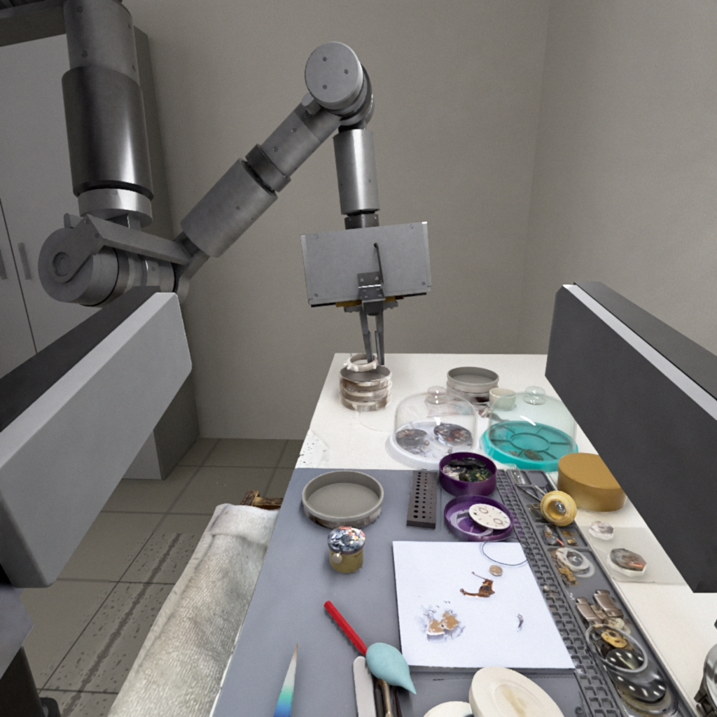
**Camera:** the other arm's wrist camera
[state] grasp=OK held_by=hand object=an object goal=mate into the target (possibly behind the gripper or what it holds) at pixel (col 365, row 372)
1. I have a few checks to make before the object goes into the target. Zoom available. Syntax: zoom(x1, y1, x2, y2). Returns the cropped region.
zoom(290, 320, 400, 430)
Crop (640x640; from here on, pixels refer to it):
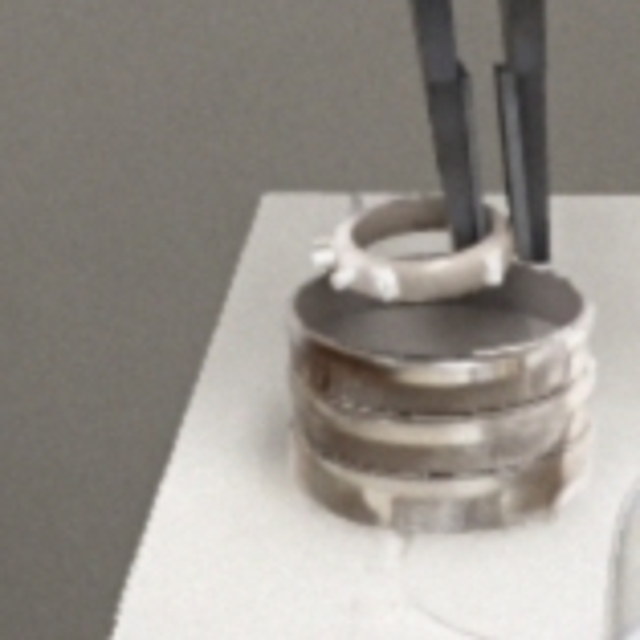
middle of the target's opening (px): (438, 302)
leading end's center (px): (425, 265)
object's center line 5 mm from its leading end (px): (423, 245)
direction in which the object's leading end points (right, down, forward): [0.08, 0.91, 0.40]
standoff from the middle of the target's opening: 7.9 mm
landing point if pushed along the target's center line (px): (425, 299)
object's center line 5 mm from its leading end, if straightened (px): (424, 244)
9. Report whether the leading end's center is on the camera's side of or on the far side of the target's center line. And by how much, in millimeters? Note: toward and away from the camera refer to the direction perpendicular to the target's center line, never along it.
Can't tell exactly from this view: somewhere between 1.0 mm to the camera's side and 11.0 mm to the far side. I'd look again from closer, or from another side.
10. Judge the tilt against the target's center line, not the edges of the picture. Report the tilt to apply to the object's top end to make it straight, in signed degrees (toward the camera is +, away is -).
-5°
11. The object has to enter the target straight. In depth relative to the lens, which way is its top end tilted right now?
Toward the lens
